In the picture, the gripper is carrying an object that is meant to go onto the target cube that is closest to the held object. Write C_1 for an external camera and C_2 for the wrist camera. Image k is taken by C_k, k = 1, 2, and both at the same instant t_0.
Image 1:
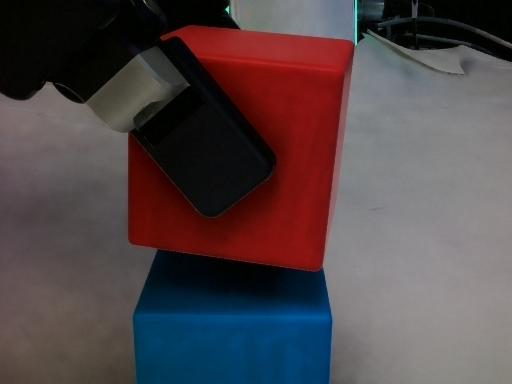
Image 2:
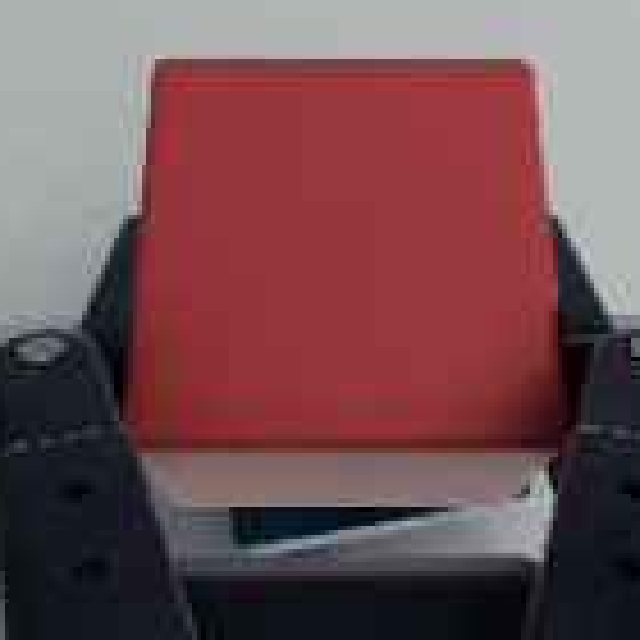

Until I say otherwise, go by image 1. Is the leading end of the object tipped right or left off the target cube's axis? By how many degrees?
left, 4°
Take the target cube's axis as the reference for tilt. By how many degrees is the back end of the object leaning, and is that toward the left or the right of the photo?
4°, toward the right.
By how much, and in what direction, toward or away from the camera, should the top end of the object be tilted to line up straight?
2° away from the camera
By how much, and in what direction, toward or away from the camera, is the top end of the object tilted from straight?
2° toward the camera
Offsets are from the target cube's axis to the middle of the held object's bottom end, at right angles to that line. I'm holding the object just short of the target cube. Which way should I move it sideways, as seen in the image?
Left.
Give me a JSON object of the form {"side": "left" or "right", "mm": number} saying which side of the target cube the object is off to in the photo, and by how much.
{"side": "right", "mm": 1.5}
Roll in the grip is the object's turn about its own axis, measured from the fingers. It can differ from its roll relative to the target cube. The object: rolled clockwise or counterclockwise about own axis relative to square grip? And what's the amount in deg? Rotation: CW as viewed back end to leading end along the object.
0°
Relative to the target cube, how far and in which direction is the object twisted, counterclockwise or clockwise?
It's twisted 9° clockwise.
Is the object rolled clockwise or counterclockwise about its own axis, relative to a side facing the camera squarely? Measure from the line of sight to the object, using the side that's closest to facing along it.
clockwise
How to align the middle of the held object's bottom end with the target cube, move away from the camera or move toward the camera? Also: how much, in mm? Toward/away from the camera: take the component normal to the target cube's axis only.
toward, 2.7 mm
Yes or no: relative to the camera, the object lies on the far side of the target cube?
Yes
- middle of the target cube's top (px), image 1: (236, 272)
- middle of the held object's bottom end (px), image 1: (241, 222)
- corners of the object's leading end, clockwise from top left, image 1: (181, 183), (335, 203), (320, 275), (125, 246)
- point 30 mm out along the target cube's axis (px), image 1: (235, 170)
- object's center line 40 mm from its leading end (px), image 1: (251, 80)
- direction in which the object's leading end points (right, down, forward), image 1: [-0.07, 0.94, 0.35]
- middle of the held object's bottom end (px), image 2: (341, 344)
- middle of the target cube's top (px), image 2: (359, 366)
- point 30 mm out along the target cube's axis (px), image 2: (361, 328)
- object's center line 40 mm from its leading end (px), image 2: (343, 259)
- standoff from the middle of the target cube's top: 13.8 mm
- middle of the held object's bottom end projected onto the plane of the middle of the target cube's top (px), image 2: (341, 360)
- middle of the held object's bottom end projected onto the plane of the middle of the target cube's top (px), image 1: (241, 267)
